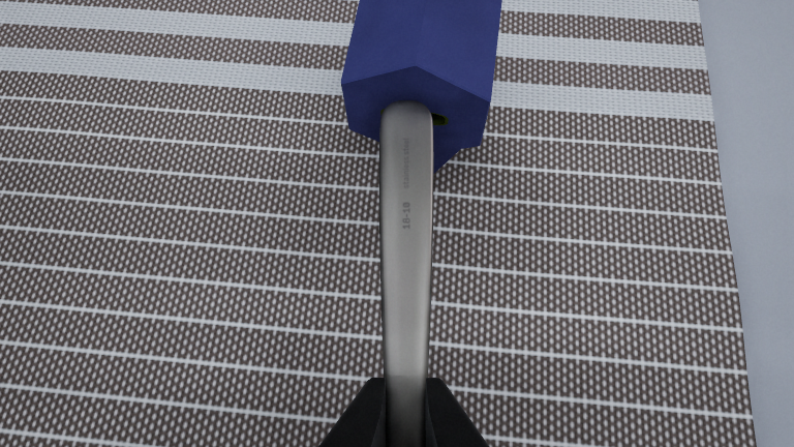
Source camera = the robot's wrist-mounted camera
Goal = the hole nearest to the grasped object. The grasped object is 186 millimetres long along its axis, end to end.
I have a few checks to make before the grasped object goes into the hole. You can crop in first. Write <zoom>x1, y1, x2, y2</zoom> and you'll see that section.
<zoom>280, 0, 580, 300</zoom>
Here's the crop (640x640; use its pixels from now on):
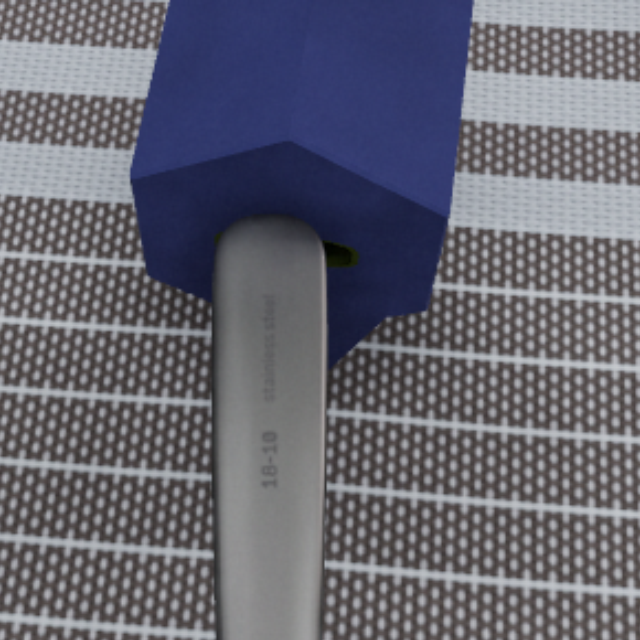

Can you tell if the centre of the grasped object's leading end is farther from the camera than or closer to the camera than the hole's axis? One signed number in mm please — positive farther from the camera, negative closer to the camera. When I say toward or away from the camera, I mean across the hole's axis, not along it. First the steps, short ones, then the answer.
Leading end at x=270, y=215, hole at x=286, y=249
Gap along the axis ≈ 0.2 mm
Pushed straight in, it lands at x=270, y=214
Its miss has a component of 31.7 px closer to the camera
Scale that way ≈ 4.57 px/mm
Offset = 31.7 / 4.57 = 6.9 mm
=> -6.9

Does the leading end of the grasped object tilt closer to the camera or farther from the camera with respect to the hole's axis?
Farther

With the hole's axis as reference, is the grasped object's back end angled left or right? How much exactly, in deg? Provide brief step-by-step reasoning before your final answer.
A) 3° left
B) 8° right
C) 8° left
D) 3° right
Leading end at x=270, y=215
30 mm back along its center line: x=269, y=437
If it were straight, that would be at x=230, y=441
The difference has a component of 37.6 px right
At about 9.08 px/mm, that's 37.6 / 9.08 = 4.1 mm
Its back end leans asin(4.1 / 30) = 8° that way, so its leading end points left
=> B

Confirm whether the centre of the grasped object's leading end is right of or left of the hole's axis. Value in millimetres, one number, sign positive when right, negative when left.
-2.7
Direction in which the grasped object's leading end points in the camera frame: [0.01, -0.90, 0.43]
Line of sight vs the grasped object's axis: 52°
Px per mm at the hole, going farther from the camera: 4.4
